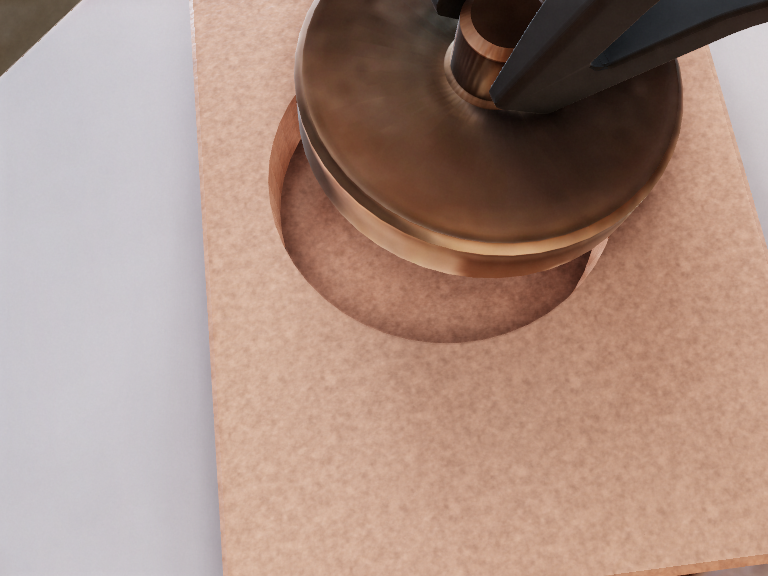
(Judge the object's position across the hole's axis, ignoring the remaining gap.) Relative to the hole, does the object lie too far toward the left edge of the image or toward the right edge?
It lies too far toward the right edge.

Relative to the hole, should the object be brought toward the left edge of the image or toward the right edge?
It should be brought toward the left edge.

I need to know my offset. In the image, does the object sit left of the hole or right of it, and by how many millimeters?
Right of it, 4.6 mm

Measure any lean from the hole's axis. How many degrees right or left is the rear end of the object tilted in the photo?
3° right.

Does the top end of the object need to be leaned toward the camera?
Yes

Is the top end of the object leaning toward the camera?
No

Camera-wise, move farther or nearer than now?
Nearer

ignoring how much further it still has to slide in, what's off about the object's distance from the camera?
it's too far

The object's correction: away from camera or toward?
Toward the camera.
